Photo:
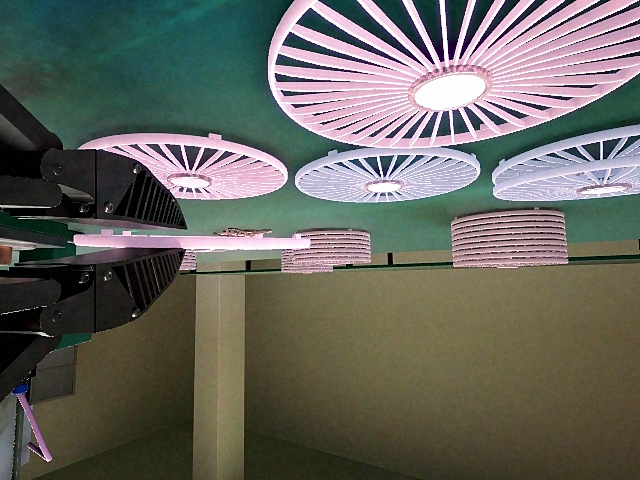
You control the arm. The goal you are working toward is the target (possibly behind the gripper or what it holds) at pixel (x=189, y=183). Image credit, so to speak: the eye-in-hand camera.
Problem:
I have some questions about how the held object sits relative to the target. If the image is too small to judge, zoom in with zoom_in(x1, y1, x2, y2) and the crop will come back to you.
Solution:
zoom_in(30, 30, 350, 350)
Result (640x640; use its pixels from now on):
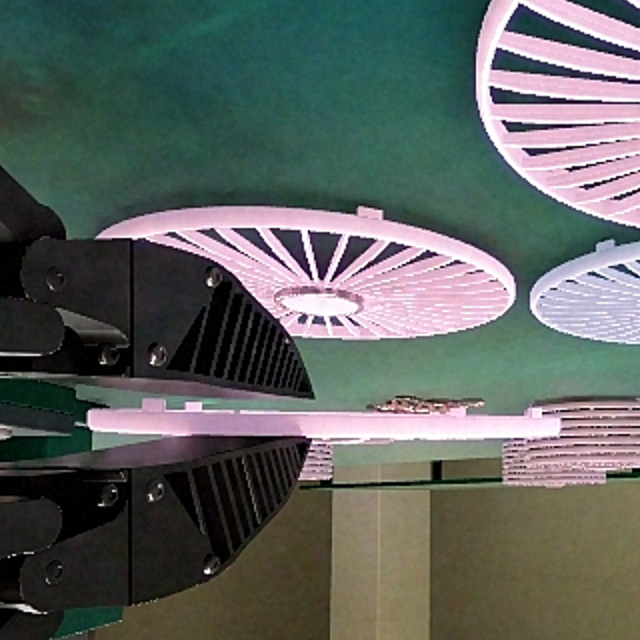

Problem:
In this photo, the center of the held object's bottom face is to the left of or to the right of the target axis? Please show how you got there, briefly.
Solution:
Leading end at (345, 404), target at (319, 307)
Gap along the axis ≈ 39.0 mm
Pushed straight on, it lands at (347, 288)
Its miss has a component of 27.6 px to the right
Scale that way ≈ 3.02 px/mm
Offset = 27.6 / 3.02 = 9.1 mm
=> Right

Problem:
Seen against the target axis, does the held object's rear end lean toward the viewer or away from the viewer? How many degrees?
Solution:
Away, 7°
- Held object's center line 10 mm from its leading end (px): (345, 434)
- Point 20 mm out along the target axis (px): (318, 361)
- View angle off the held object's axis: 90°
